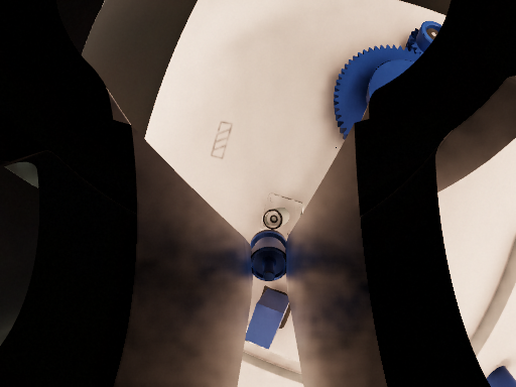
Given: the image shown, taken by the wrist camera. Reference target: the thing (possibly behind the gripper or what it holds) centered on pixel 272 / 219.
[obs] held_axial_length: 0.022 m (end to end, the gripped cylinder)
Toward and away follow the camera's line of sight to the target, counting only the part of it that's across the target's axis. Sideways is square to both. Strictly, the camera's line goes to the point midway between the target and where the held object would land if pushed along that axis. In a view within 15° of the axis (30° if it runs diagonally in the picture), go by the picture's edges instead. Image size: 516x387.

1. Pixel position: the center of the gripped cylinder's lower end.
[268, 246]
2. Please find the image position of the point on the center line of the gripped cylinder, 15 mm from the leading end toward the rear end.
[268, 264]
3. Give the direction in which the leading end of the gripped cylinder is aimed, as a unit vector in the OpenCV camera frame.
[0.04, -0.21, 0.98]
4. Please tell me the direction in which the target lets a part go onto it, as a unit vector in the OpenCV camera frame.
[0.32, 0.00, 0.95]
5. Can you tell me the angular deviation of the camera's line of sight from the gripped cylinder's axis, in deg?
25
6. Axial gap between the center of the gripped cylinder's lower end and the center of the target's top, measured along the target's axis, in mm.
5.2 mm
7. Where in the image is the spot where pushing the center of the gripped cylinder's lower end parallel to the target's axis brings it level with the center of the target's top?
[272, 243]
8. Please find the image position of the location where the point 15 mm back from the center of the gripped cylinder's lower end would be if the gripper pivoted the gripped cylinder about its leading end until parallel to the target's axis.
[256, 255]
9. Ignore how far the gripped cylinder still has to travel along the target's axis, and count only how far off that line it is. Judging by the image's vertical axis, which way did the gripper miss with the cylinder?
Down
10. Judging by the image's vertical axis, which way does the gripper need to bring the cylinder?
Up
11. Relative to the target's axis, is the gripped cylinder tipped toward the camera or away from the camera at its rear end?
Toward
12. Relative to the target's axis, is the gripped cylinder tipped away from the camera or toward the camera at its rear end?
Toward
